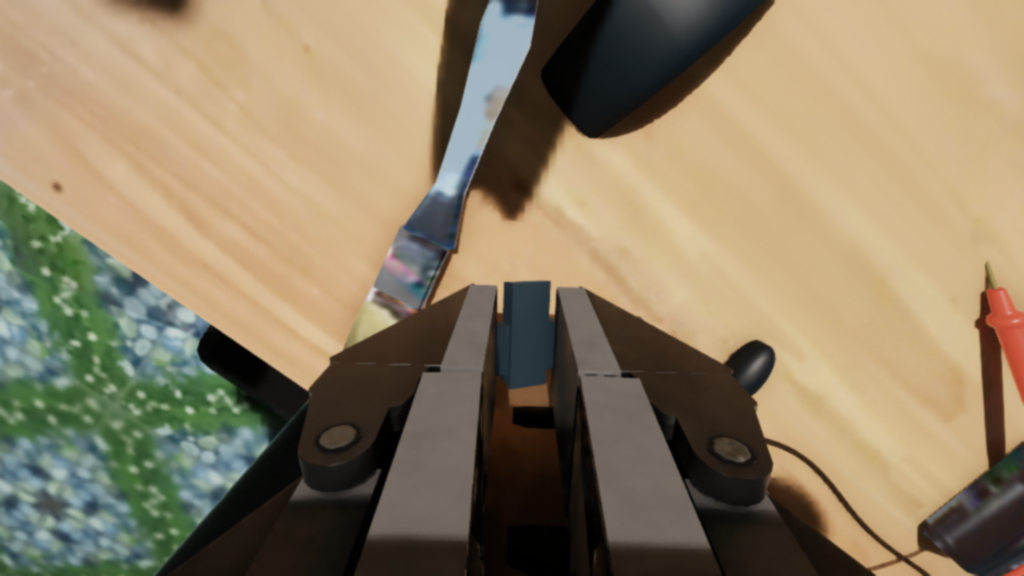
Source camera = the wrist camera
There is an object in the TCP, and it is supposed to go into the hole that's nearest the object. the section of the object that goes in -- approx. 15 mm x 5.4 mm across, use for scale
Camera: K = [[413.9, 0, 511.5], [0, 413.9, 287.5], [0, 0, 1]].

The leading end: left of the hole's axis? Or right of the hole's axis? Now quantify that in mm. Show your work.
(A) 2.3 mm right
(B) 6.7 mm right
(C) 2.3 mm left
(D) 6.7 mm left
Leading end at (523, 382), hole at (549, 417)
Gap along the axis ≈ 13.6 mm
Pushed straight in, it lands at (522, 432)
Its miss has a component of 27.2 px left
Scale that way ≈ 4.04 px/mm
Offset = 27.2 / 4.04 = 6.7 mm
Final answer: D

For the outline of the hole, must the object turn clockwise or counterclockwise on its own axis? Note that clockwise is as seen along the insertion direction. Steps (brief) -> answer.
Across its leading end, its midline runs from (505, 385) to (540, 379)
Matched to the hole, that would run from (503, 381) to (542, 383)
So it's rolled about 25° counterclockwise
Final answer: Clockwise

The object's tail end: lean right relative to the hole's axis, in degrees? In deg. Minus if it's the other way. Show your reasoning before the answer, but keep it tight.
Leading end at (523, 382)
20 mm back along its center line: (525, 297)
If it were straight, that would be at (525, 300)
The difference has a component of 0.2 px right
At about 4.55 px/mm, that's 0.2 / 4.55 = 0.0 mm
Its tail end leans asin(0.0 / 20) = 0° that way
Final answer: 0

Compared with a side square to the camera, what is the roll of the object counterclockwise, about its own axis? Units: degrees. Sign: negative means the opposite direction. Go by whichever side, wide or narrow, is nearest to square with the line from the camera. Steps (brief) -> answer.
Across its leading end, its midline runs from (505, 385) to (540, 379)
Square to the camera, that would run from (503, 381) to (542, 383)
So it's rolled about 26° counterclockwise
Final answer: 26

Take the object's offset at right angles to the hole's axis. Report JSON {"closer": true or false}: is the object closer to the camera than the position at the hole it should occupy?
{"closer": true}

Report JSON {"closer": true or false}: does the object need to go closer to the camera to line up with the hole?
{"closer": false}

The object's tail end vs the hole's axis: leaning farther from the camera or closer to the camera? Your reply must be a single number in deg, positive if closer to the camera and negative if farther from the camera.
-7

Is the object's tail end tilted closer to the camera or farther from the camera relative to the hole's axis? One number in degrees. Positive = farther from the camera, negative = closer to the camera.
7

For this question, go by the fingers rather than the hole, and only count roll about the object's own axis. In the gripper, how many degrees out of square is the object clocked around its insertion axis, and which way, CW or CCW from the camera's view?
24° CCW
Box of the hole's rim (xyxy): [512, 406, 588, 429]
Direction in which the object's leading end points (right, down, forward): [-0.02, 0.98, 0.18]
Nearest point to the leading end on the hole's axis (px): (552, 369)
